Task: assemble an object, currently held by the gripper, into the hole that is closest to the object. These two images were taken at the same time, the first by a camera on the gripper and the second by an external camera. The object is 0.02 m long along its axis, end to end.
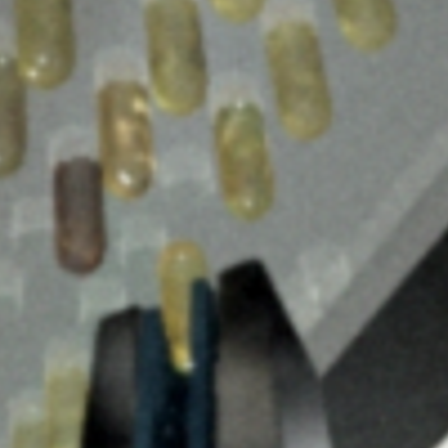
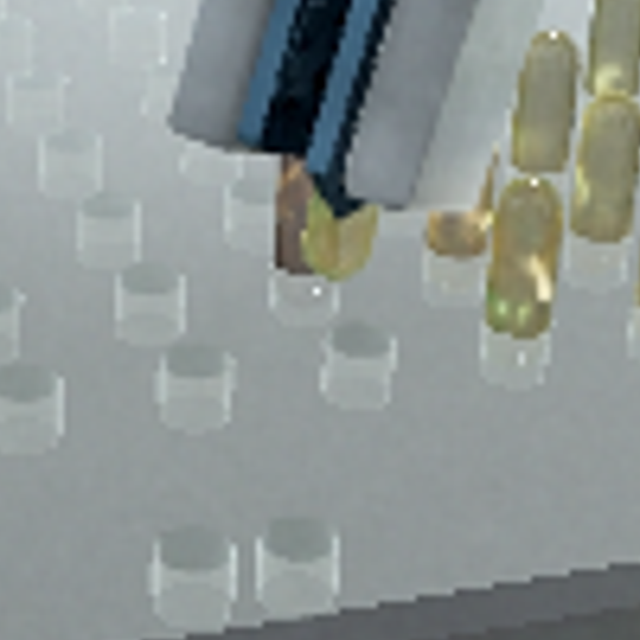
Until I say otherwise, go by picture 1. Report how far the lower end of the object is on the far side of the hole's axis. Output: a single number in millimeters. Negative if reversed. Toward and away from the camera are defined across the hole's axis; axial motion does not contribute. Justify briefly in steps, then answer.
Picture 1: leading end at (179,246), hole at (189,193)
Picture 2: leading end at (330,277), hole at (360,340)
Let g be the gap along the axis, d the offset away from picture 1's camera, and s the offset to the right in picture 1
s ≈ -2.0 mm
In picture 1 it looks 6.5 mm out along the axis: 0.8 g + 0.59 d = 6.5
In picture 2 it looks 5.3 mm out along the axis: 0.87 g - 0.37 d - 0.33 s = 5.3
Solving: g = 6.4 mm, d = 2.4 mm
Answer: +2.4
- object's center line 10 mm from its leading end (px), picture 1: (187,306)
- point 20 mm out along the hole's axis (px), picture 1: (204,327)
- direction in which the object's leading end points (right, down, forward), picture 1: [-0.15, -0.55, 0.82]
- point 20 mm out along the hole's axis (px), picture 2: (374,137)
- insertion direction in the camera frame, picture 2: [-0.07, 0.84, 0.54]
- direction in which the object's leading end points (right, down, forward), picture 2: [-0.19, 0.88, 0.44]
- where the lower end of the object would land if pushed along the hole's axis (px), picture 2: (326,340)
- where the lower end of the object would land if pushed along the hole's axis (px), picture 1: (175,205)
